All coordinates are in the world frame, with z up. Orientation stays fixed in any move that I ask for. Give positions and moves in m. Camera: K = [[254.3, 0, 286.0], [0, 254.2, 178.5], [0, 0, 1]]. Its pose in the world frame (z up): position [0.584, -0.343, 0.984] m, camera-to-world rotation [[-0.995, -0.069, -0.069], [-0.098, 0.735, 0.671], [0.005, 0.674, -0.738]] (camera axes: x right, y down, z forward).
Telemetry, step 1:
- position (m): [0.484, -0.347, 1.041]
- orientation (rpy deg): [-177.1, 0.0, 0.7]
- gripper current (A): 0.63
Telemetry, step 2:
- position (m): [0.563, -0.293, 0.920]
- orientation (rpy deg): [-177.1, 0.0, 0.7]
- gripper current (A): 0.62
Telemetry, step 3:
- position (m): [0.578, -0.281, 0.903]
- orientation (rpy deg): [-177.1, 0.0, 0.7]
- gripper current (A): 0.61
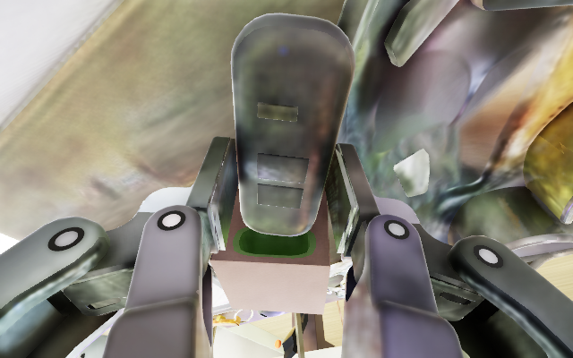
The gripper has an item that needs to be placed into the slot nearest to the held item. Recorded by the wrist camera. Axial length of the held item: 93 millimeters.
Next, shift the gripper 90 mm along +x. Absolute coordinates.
[0.668, -0.281, 0.903]
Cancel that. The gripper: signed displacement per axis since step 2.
[0.015, 0.012, -0.017]
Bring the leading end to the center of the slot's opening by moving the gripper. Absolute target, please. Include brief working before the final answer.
Now at [0.578, -0.281, 0.903]
Move by [0.001, 0.009, 0.002]
x: 0.578 + 0.001 = 0.579
y: -0.281 + 0.009 = -0.272
z: 0.903 + 0.002 = 0.905
Answer: [0.579, -0.272, 0.905]
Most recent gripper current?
0.61 A
